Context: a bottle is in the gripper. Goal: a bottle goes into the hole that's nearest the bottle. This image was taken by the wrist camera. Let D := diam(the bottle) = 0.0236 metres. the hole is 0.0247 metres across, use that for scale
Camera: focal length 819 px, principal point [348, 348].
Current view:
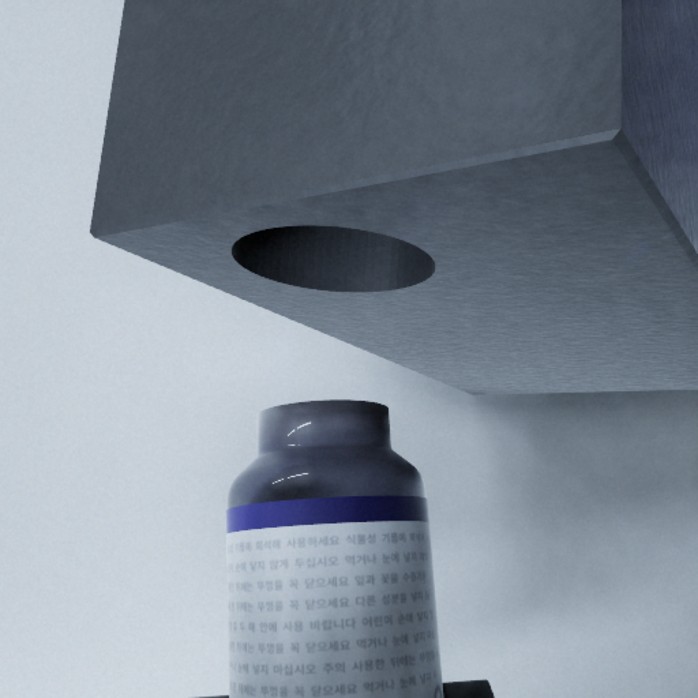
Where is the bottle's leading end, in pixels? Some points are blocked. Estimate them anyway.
[322, 413]
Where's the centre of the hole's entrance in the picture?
[333, 262]
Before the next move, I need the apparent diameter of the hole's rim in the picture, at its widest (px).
204 px
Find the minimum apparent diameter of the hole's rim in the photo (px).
65 px
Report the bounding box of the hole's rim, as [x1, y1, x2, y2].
[232, 225, 434, 292]
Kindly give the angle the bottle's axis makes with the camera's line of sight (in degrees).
79°
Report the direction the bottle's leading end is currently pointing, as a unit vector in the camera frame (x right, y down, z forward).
[-0.06, -0.96, 0.26]
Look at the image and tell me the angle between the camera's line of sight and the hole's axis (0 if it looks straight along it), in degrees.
72°
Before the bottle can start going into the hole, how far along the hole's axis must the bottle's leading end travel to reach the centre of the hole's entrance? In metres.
0.018 m
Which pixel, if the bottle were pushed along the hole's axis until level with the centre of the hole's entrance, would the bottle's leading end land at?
[334, 272]
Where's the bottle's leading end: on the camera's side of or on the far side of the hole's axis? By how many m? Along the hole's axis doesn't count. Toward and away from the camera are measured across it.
Far side, 0.004 m
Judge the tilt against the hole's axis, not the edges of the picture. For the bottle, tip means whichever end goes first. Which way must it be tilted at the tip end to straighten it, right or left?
right
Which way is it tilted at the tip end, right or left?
left
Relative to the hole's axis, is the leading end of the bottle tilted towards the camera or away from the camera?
Away
